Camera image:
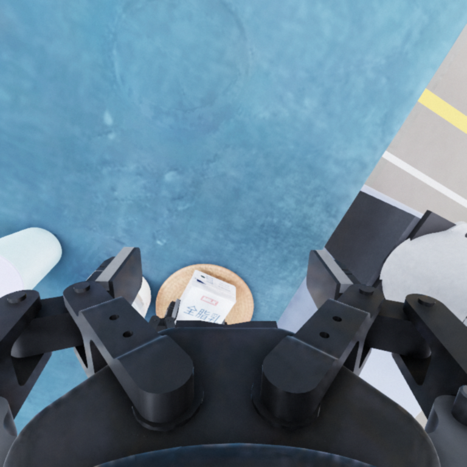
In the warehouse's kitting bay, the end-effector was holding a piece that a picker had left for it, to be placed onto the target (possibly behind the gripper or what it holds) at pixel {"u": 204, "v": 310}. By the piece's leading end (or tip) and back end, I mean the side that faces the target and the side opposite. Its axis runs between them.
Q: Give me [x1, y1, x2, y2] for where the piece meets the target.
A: [80, 180, 280, 380]
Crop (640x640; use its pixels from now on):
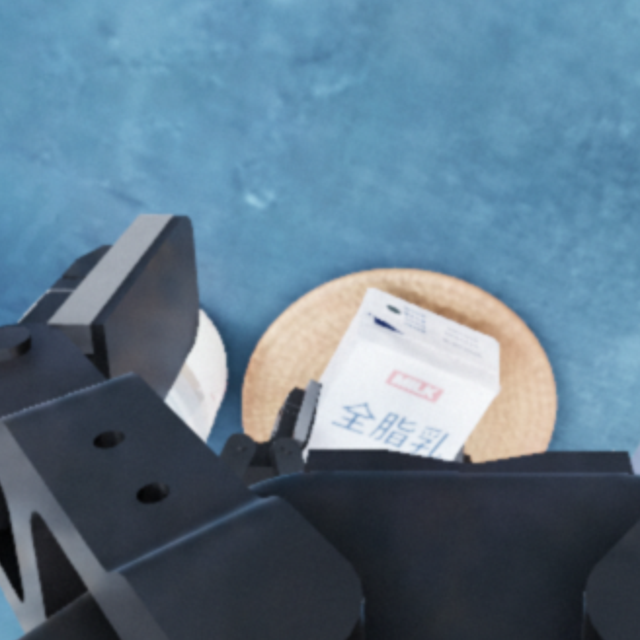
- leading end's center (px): (386, 394)
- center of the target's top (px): (398, 416)
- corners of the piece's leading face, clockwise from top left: (371, 285), (497, 338), (399, 491), (282, 447)
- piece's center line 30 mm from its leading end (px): (378, 438)
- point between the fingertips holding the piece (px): (380, 423)
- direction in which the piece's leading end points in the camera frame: [0.01, -0.44, 0.90]
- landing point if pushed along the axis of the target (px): (387, 384)
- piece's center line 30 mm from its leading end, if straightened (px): (381, 432)

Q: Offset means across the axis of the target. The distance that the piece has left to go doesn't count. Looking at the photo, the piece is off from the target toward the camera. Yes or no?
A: Yes

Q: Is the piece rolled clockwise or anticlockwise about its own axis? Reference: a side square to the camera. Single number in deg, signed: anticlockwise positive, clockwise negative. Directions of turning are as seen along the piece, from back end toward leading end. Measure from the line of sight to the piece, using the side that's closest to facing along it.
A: -17

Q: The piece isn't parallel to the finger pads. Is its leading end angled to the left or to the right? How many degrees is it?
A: 0 deg

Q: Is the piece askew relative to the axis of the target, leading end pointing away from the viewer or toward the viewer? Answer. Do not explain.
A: toward

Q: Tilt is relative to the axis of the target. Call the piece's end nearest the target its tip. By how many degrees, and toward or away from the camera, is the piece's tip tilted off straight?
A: 7 degrees, toward the camera.

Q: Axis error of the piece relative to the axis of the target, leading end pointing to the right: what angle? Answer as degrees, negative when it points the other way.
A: +1
